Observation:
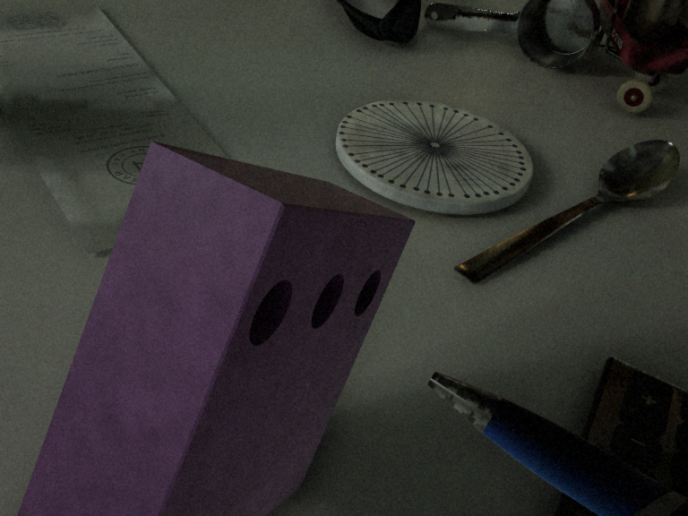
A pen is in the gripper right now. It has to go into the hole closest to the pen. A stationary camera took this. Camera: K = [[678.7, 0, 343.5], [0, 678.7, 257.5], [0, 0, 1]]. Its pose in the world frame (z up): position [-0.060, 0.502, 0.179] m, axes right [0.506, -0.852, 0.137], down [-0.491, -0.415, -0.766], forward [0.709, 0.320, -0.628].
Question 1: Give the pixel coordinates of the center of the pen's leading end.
[431, 378]
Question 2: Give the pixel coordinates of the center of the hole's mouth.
[327, 301]
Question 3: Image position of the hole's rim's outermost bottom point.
[313, 328]
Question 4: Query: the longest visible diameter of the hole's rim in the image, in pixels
61 px
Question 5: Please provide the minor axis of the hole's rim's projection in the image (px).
19 px
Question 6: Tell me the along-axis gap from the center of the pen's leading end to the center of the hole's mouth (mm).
27.0 mm
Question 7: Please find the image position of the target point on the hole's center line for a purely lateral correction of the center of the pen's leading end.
[438, 358]
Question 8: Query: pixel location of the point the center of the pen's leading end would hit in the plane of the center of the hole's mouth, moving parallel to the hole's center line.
[324, 321]
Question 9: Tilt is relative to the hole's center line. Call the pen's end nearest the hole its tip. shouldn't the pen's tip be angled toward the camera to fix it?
no
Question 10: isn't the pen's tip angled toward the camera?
yes
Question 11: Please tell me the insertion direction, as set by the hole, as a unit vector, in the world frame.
[0.00, 1.00, 0.00]
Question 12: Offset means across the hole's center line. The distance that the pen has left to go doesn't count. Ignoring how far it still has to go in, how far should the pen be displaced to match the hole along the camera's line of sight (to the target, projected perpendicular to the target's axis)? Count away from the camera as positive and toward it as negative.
-4.5 mm
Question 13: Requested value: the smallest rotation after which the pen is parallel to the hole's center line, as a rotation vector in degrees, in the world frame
[-5, 0, 0]
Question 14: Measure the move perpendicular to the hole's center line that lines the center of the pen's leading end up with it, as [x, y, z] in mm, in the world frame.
[0.0, 0.0, 6.2]
